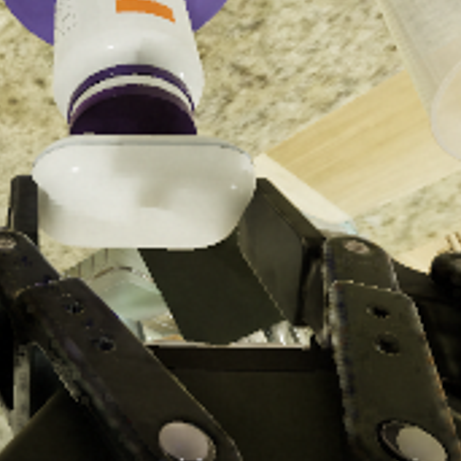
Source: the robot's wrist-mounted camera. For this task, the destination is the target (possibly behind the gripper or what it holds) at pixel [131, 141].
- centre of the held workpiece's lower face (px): x=135, y=166
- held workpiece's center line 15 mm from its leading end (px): x=140, y=213
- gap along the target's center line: 10 mm
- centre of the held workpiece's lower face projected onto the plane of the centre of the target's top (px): x=132, y=141
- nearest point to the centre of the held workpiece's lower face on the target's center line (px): x=134, y=166

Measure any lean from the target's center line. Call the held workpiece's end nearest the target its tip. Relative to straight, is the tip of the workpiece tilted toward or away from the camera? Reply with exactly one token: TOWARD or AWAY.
TOWARD

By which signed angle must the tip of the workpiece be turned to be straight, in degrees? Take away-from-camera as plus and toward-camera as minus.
+9°

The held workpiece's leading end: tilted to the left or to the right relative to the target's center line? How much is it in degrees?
0°

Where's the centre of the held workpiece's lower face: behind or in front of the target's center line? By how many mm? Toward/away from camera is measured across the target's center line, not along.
0 mm
